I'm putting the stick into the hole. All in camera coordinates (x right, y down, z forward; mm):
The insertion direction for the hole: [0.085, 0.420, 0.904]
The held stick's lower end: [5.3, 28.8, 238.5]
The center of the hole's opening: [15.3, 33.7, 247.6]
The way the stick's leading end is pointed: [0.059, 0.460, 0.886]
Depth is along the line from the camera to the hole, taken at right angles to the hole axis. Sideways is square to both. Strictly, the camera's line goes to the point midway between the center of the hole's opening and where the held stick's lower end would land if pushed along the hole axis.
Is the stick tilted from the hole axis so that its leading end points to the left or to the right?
Left
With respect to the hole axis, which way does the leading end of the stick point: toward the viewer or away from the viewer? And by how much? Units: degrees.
Toward, 2.3°
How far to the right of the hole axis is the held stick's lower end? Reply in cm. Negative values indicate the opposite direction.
-0.90
